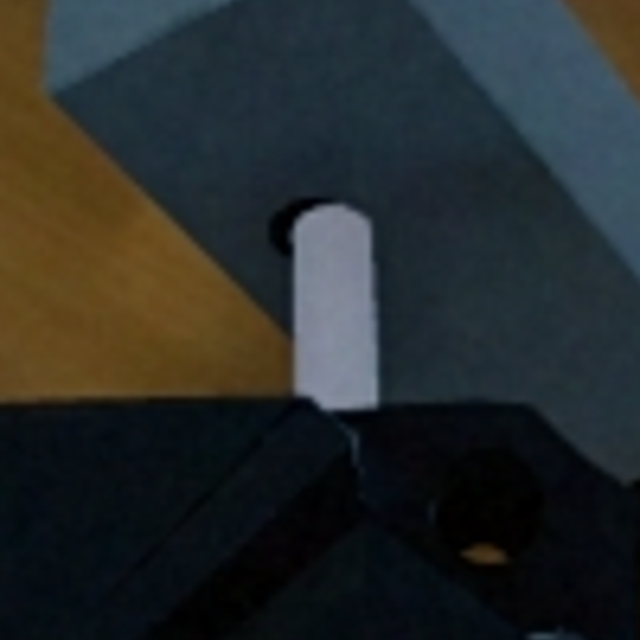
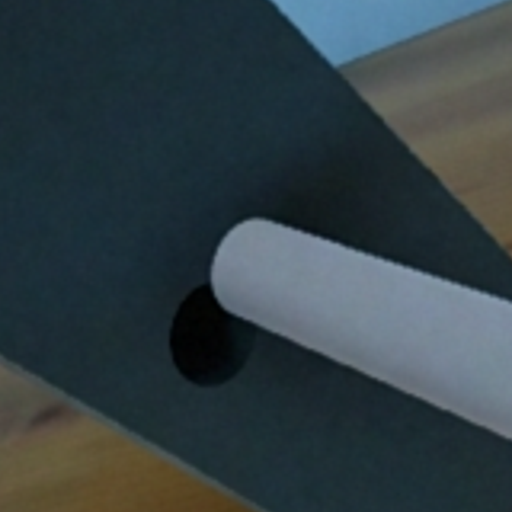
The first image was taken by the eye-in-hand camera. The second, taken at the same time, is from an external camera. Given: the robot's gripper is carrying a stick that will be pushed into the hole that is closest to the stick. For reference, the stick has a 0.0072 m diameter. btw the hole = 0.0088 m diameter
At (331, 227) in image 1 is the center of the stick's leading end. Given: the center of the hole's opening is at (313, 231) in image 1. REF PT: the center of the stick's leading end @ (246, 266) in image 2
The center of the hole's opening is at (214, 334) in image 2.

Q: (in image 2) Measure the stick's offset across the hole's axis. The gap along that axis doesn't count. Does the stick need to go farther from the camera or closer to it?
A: Farther from the camera, by 3 mm.

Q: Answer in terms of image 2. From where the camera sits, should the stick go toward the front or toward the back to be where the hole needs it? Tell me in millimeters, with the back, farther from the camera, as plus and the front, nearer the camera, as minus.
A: +3 mm

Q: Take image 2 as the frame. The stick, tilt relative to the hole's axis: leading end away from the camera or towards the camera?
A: towards

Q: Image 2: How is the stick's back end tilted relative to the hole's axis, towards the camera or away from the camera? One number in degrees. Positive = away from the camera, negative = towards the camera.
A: +4.1

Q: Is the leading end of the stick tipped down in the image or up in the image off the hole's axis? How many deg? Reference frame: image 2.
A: up, 5.3°

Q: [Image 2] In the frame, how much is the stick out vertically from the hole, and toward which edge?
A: 6 mm, toward the top edge

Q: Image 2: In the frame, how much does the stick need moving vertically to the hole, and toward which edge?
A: 6 mm, toward the bottom edge
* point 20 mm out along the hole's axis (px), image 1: (318, 388)
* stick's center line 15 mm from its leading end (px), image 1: (335, 360)
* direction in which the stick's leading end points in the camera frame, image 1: [-0.01, -0.82, 0.57]
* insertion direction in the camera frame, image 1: [-0.01, -0.75, 0.66]
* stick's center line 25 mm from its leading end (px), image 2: (492, 363)
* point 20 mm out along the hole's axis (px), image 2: (370, 385)
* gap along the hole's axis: 6 mm
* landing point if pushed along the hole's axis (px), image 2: (205, 257)
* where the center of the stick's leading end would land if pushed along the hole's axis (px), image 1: (330, 184)

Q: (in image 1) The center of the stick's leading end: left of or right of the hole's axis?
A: right

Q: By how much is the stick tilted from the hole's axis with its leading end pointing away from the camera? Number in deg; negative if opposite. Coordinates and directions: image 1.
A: -6.7

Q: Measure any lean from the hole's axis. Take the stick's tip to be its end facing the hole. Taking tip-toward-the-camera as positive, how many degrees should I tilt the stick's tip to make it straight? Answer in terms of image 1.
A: -6.7 degrees

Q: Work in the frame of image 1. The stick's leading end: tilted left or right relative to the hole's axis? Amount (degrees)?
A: right, 0.4°
